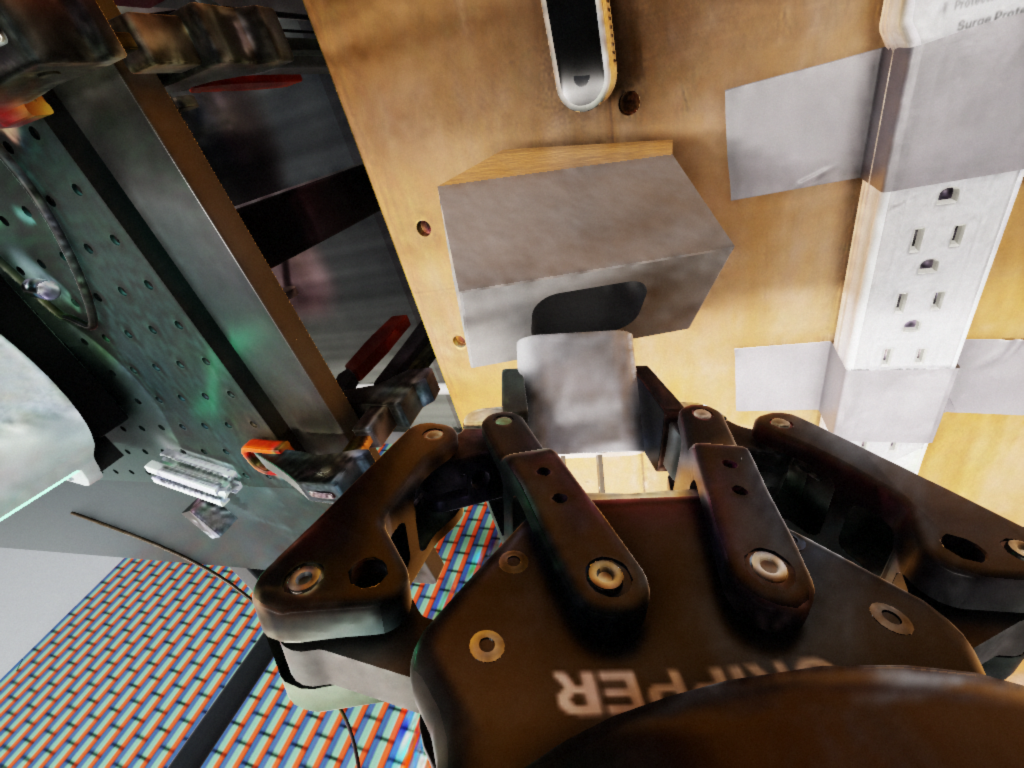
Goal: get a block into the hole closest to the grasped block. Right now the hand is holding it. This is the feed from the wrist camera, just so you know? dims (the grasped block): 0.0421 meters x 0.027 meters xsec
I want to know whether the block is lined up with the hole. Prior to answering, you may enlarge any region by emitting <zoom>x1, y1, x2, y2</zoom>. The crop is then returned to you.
<zoom>430, 220, 730, 520</zoom>
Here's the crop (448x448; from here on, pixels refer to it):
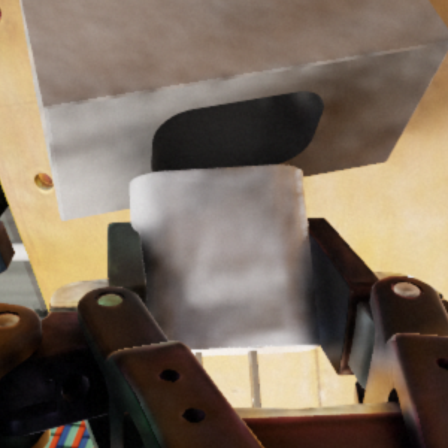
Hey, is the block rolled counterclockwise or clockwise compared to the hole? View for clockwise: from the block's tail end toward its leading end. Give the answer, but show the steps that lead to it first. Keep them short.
Across its leading end, its midline runs from (130, 190) to (298, 180)
Matched to the hole, that would run from (130, 187) to (296, 183)
So it's rolled about 6° counterclockwise
Answer: Counterclockwise
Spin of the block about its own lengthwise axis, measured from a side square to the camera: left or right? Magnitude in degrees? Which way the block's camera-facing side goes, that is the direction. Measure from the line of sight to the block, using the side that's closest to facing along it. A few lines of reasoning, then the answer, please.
Across its leading end, its midline runs from (130, 190) to (298, 180)
Square to the camera, that would run from (131, 192) to (299, 178)
So it's rolled about 4° right
Answer: 4 degrees right
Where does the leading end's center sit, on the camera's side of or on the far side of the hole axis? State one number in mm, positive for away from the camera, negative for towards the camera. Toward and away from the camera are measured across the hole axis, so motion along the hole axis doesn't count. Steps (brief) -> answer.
Leading end at (213, 185), hole at (235, 139)
Gap along the axis ≈ 7.7 mm
Pushed straight in, it lands at (205, 161)
Its miss has a component of 9.5 px away from the camera
Scale that way ≈ 2.27 px/mm
Offset = 9.5 / 2.27 = 4.2 mm
Answer: 4.2
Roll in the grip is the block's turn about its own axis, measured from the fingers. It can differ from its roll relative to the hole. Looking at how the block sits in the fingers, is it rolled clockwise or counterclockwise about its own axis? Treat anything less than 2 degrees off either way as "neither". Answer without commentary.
Counterclockwise
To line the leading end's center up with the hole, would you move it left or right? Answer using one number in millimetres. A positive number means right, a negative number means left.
9.0
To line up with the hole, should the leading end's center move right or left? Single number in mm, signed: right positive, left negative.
9.0
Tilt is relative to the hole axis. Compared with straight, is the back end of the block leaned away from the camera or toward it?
Away from the camera
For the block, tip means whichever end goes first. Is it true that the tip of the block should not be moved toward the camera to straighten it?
Yes
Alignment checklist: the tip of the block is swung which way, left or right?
right
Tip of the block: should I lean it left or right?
Left.
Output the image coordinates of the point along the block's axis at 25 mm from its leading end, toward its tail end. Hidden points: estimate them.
(220, 283)
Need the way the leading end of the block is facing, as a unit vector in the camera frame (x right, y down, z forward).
[-0.03, -0.97, 0.22]
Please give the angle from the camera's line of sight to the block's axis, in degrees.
72
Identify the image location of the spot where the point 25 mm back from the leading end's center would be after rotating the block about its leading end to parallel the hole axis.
(244, 271)
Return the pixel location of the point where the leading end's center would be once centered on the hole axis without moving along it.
(245, 163)
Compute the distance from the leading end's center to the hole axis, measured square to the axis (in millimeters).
9.9
